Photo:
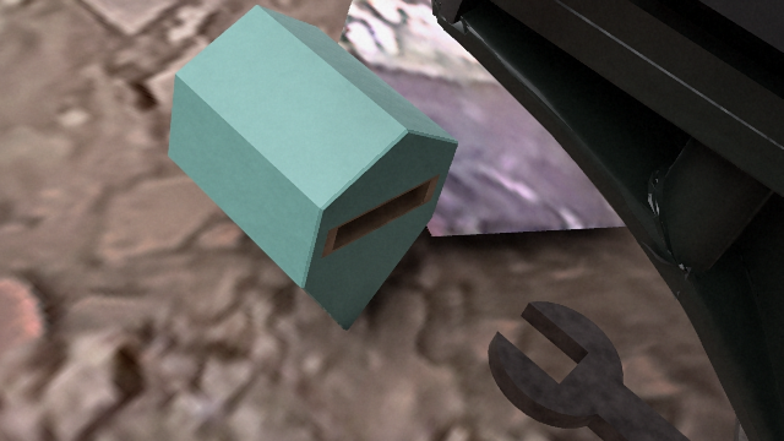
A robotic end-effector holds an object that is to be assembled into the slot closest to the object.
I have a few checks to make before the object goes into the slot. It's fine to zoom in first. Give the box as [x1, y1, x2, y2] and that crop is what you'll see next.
[250, 1, 690, 441]
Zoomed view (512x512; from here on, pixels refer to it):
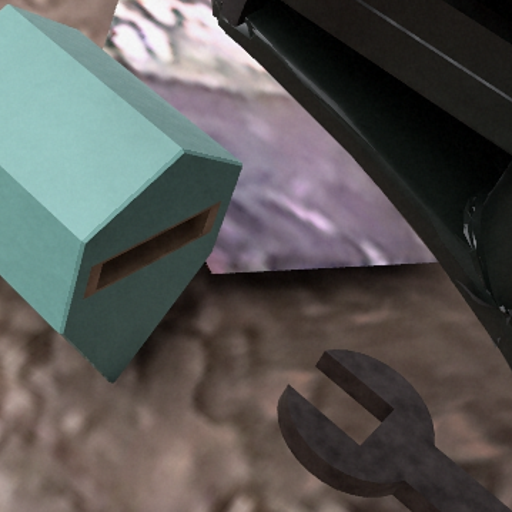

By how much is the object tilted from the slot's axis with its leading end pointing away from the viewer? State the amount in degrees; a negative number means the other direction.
-6.9

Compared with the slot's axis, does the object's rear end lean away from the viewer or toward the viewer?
away
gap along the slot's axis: 34.4 mm
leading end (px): [302, 374]
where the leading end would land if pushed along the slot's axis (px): [146, 235]
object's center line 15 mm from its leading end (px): [381, 442]

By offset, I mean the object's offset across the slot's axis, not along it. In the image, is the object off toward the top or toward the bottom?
Top

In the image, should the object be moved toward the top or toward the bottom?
Bottom

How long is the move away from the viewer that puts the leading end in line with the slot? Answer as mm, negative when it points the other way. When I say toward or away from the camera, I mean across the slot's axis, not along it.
+5.8
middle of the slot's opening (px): [154, 248]
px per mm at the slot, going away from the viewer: 2.5
